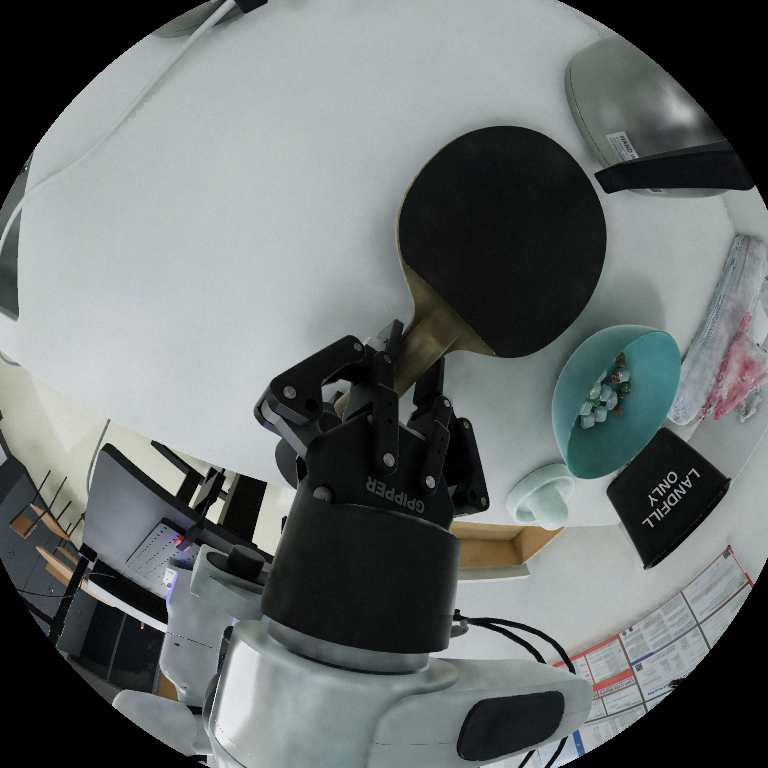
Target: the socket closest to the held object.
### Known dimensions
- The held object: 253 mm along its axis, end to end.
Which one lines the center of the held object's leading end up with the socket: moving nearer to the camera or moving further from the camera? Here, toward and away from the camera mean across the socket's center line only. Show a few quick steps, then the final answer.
Leading end at (351, 419), socket at (340, 432)
Gap along the axis ≈ 9.7 mm
Pushed straight in, it lands at (343, 427)
Its miss has a component of 5.0 px further from the camera
Scale that way ≈ 0.72 px/mm
Offset = 5.0 / 0.72 = 6.9 mm
Answer: Nearer
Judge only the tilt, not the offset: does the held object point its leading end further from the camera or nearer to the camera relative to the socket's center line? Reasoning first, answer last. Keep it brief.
If it were straight, the held object would be seen about 62° from end-on
It's seen about 65° from end-on
Its back end leans 65 - 62 = 3° further from the camera, so its leading end points nearer to the camera
Answer: Nearer
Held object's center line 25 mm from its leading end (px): (374, 394)
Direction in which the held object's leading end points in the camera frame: [-0.66, 0.71, 0.26]
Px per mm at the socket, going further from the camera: 0.7
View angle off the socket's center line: 59°
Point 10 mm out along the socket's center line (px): (349, 423)
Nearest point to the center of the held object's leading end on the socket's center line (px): (349, 423)
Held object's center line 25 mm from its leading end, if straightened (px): (374, 395)
